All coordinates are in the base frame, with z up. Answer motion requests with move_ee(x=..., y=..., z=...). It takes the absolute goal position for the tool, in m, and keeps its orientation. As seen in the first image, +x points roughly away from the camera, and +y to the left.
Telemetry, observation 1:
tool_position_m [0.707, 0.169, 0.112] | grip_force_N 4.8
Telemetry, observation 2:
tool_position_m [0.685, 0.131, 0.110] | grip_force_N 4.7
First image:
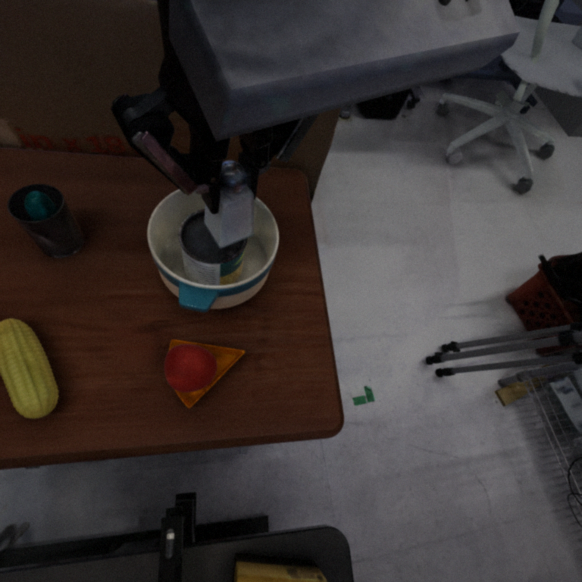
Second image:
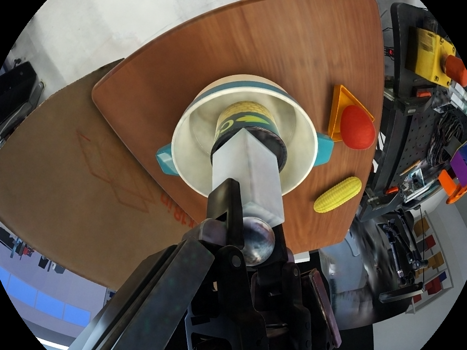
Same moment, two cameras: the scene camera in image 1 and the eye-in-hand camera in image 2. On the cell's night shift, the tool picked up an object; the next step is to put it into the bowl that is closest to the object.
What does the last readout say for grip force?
4.7 N
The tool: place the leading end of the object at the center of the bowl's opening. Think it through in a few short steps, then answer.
Now at [0.685, 0.131, 0.110]
Move by [0.003, 0.013, -0.007]
x: 0.685 + 0.003 = 0.688
y: 0.131 + 0.013 = 0.144
z: 0.110 - 0.007 = 0.103
So: move_ee(x=0.688, y=0.144, z=0.103)
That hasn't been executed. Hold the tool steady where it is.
move_ee(x=0.685, y=0.131, z=0.110)
